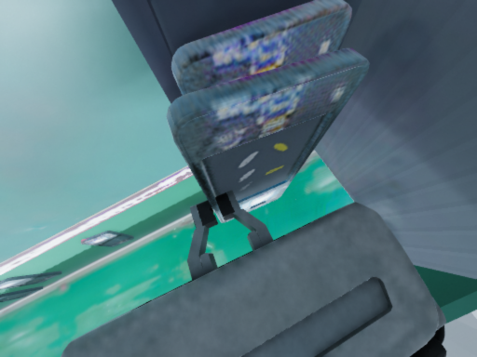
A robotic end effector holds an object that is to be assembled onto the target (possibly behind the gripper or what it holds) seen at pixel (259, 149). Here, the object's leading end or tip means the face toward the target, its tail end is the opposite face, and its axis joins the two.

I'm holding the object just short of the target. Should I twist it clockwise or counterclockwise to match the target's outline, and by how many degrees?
Counterclockwise, 4 degrees.

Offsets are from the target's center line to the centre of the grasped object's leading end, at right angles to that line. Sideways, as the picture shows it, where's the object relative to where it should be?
Too far left
